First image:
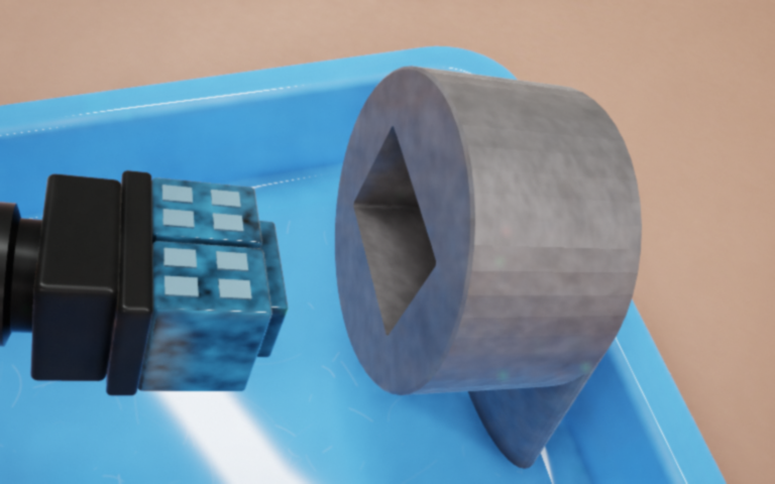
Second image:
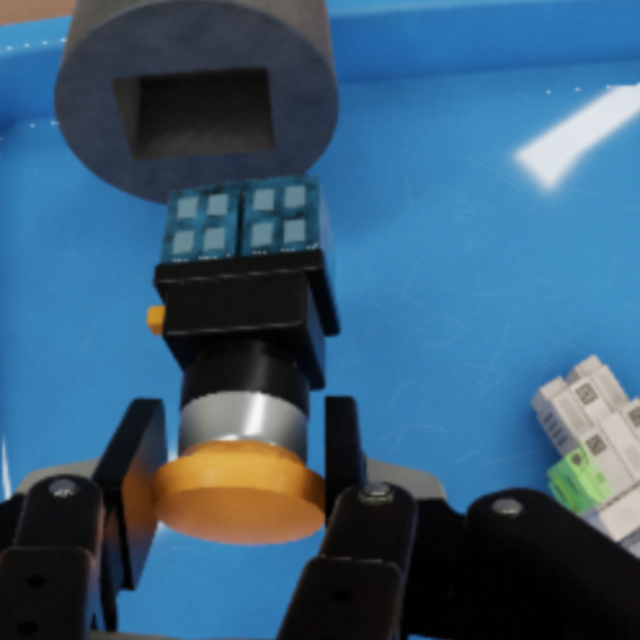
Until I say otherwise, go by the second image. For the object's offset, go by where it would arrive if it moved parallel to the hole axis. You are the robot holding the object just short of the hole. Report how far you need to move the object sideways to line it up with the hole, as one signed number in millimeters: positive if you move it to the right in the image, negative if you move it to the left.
-15.3 mm
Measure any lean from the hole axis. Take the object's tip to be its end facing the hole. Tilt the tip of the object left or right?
Left
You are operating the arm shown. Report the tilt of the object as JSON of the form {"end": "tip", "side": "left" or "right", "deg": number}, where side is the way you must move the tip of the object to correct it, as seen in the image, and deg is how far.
{"end": "tip", "side": "left", "deg": 4}
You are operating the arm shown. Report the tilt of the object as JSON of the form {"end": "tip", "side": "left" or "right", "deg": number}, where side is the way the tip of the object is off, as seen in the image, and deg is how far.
{"end": "tip", "side": "right", "deg": 4}
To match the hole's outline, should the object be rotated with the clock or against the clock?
with
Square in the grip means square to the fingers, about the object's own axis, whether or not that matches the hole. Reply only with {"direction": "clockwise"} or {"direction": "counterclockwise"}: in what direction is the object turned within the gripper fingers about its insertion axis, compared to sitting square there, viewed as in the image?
{"direction": "counterclockwise"}
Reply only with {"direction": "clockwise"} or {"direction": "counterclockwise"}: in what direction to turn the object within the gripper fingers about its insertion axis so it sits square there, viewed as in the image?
{"direction": "clockwise"}
